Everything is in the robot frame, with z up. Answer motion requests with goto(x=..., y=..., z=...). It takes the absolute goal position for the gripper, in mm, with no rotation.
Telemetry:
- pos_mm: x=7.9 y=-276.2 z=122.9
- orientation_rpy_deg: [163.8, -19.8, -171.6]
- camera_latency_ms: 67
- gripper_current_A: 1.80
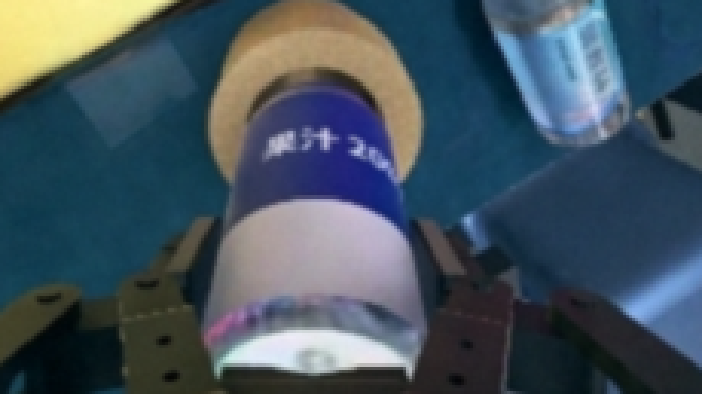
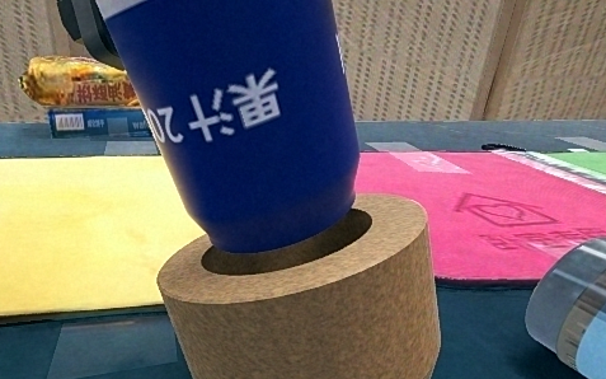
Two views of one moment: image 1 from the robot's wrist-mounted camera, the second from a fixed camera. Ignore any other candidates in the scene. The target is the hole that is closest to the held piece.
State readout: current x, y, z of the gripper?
x=7.9 y=-276.2 z=122.9
